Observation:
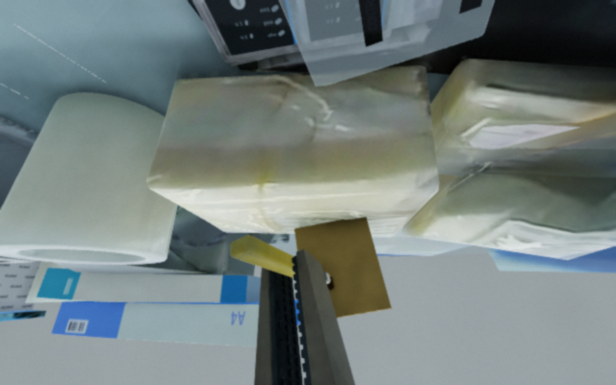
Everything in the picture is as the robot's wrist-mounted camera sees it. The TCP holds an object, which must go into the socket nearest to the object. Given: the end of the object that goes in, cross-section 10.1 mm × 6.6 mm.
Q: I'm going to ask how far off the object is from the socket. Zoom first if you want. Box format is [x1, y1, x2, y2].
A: [270, 240, 370, 340]
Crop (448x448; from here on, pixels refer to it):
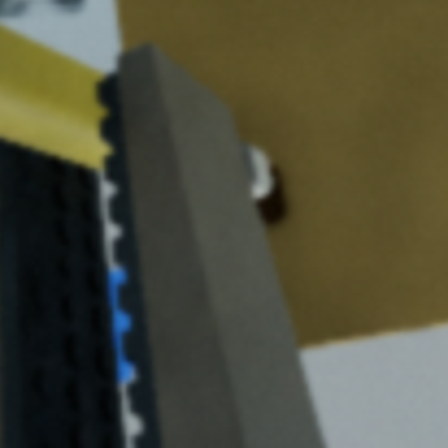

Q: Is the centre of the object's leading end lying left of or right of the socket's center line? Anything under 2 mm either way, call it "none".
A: none

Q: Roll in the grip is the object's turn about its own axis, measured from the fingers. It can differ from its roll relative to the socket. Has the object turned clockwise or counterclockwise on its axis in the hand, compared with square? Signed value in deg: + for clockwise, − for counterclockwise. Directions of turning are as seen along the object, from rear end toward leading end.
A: 2

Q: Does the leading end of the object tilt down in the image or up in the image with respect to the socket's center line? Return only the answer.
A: down

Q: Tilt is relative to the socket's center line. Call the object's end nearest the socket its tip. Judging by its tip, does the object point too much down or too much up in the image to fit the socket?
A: down

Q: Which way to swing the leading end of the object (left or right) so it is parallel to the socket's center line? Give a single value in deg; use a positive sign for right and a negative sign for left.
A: -19

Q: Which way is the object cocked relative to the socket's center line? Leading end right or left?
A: right
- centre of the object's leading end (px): [241, 181]
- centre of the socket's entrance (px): [239, 194]
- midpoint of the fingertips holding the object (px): [102, 139]
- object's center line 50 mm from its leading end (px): [62, 108]
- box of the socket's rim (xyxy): [192, 154, 288, 235]

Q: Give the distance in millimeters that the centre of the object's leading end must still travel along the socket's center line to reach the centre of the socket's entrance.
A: Unclear from nearly end-on: about 7 to 25 mm. A look from the side would settle it.
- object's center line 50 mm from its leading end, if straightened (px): [210, 160]
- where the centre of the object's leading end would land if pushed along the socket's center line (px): [245, 184]
